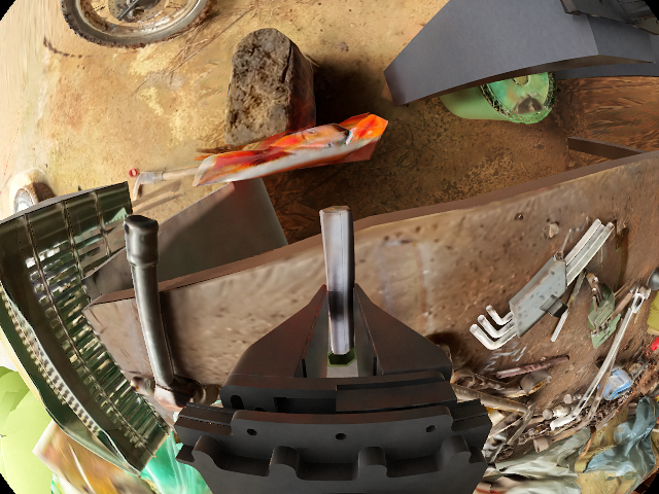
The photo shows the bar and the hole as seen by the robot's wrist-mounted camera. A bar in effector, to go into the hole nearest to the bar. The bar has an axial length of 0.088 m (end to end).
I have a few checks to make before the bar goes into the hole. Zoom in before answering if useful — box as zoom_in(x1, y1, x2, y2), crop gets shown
zoom_in(280, 280, 390, 390)
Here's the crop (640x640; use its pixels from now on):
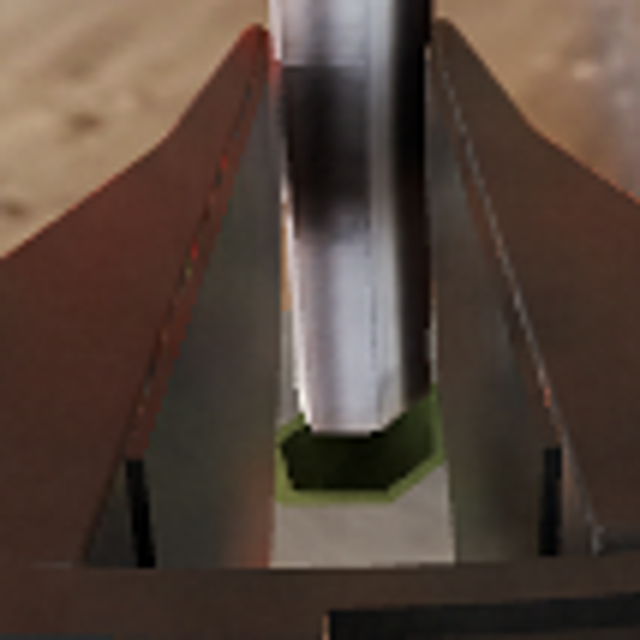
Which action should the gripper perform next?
Tilt the bar's back end 4° away from the camera, pivoting on its leading end. Shift the bar 3.4 mm toward the camera. Then push it straight in.
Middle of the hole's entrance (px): (364, 442)
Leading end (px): (364, 401)
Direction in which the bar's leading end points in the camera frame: [0.06, 0.88, 0.46]
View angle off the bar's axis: 41°
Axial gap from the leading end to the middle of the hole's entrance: 2.8 mm
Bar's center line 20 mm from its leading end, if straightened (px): (359, 257)
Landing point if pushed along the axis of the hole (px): (365, 419)
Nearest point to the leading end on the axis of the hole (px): (364, 424)
